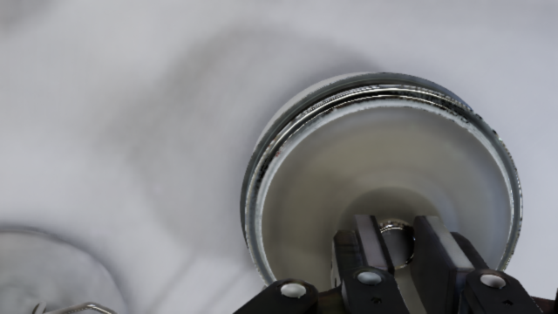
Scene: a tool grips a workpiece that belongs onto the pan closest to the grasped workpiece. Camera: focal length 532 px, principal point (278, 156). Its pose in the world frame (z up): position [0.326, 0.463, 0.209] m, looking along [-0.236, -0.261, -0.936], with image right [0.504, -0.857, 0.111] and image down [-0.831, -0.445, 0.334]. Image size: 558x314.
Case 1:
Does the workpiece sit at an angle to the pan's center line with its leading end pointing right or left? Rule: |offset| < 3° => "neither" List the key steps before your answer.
Leading end at (382, 221)
20 mm back along its center line: (393, 247)
If it were straight, that would be at (401, 250)
The difference has a component of 7.9 px left
At about 3.13 px/mm, that's 7.9 / 3.13 = 2.5 mm
Its rear end leans asin(2.5 / 20) = 7° that way, so its leading end points right
Final answer: Right
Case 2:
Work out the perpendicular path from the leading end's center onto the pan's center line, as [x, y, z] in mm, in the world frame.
[0.2, -0.5, 0.0]
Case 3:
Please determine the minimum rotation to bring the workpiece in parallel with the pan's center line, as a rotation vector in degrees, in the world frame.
[8, 1, 0]
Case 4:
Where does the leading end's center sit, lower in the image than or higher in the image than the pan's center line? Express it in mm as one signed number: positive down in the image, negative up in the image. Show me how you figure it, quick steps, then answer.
Leading end at (382, 221), pan at (372, 204)
Gap along the axis ≈ 14.1 mm
Pushed straight on, it lands at (371, 204)
Its miss has a component of 0.3 px up in the image
Scale that way ≈ 2.46 px/mm
Offset = 0.3 / 2.46 = 0.1 mm
Final answer: -0.1
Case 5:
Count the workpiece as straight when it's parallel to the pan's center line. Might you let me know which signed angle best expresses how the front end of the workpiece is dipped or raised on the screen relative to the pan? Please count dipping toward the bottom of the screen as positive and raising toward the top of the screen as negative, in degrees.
+3°
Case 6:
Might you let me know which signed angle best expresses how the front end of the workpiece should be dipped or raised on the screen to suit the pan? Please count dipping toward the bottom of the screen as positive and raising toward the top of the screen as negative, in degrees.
-3°
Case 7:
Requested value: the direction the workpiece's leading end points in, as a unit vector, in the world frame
[0.02, -0.13, -0.99]
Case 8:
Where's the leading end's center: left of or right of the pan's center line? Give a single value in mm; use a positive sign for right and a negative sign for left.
-0.6
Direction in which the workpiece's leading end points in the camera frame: [0.01, -0.29, 0.96]
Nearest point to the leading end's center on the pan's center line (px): (383, 221)
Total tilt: 8°
